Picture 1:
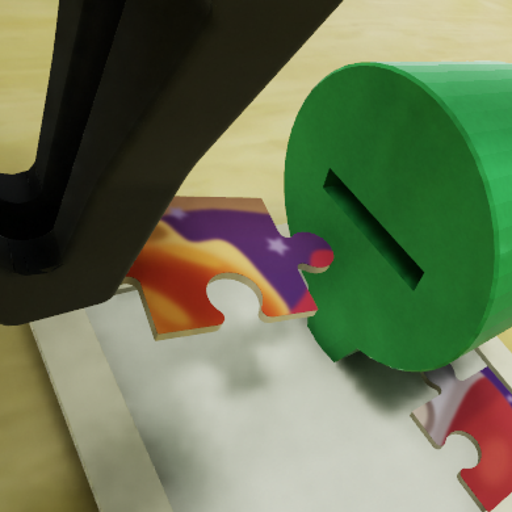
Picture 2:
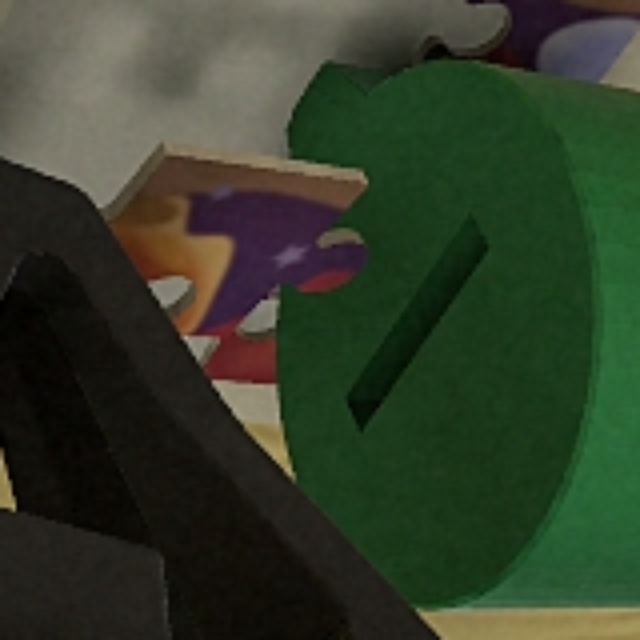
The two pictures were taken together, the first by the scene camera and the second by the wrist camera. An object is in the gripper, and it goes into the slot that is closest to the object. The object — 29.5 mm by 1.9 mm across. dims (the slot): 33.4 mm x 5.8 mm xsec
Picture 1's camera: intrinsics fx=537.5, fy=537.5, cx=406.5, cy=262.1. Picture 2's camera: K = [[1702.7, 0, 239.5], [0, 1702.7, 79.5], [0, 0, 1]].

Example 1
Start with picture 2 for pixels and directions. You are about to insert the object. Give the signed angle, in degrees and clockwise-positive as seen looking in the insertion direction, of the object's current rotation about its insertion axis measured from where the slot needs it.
+5°
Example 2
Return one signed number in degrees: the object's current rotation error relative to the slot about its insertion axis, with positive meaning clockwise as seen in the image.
5
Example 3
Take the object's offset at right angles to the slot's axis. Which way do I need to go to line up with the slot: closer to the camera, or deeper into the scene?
Closer to the camera.
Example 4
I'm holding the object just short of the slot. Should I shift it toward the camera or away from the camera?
I should shift it toward the camera.
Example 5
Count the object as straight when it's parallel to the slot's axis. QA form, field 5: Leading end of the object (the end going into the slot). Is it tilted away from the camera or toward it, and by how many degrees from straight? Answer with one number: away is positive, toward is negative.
11°
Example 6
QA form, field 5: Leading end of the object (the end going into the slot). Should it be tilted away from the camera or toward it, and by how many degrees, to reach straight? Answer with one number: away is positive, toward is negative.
-11°
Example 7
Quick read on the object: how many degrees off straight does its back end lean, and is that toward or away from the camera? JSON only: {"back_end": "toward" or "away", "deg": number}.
{"back_end": "toward", "deg": 11}
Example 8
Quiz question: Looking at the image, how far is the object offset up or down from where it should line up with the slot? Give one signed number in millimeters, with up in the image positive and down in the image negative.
+6.9 mm
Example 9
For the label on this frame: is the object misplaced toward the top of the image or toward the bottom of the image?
Top
